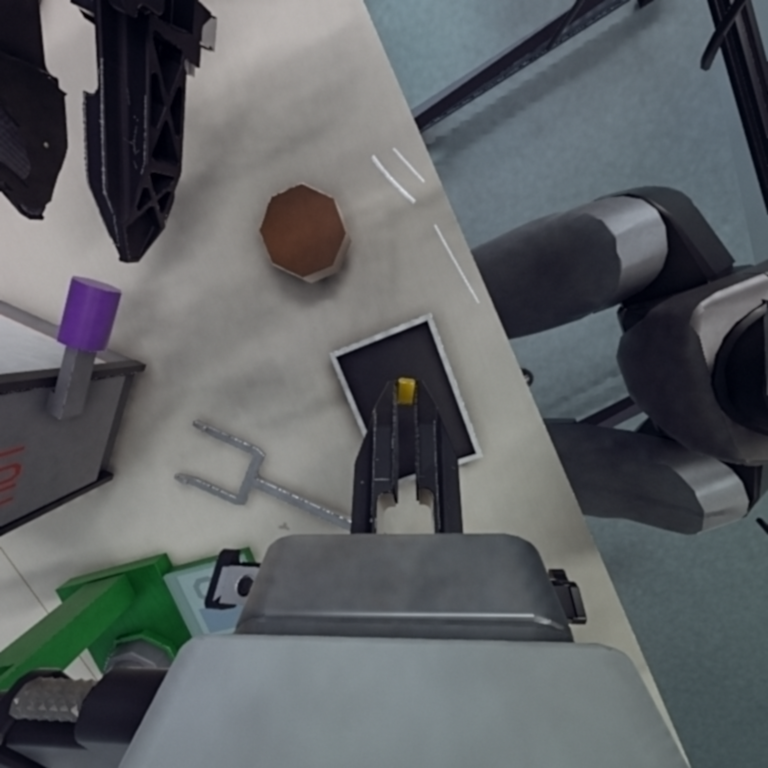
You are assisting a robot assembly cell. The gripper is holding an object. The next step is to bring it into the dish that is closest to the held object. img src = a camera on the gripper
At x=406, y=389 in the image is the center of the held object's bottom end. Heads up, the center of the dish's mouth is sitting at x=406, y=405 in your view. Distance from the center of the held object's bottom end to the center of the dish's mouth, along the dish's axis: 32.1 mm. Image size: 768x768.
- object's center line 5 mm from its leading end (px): x=405, y=391
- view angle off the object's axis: 12°
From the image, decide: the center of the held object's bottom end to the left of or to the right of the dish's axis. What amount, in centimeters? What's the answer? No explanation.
0.08 cm left
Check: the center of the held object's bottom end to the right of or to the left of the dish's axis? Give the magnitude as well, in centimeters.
0.08 cm left
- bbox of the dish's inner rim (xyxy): [334, 319, 477, 484]
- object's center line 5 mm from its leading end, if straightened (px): x=406, y=391
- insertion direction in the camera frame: [0.07, -0.17, 0.98]
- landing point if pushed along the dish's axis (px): x=405, y=379
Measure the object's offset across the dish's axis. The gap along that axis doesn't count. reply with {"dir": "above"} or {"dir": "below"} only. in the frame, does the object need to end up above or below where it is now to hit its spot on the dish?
{"dir": "below"}
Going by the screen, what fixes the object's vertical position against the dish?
Bring it lower
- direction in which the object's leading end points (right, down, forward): [0.08, -0.19, 0.98]
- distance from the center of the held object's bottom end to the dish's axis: 1.62 cm
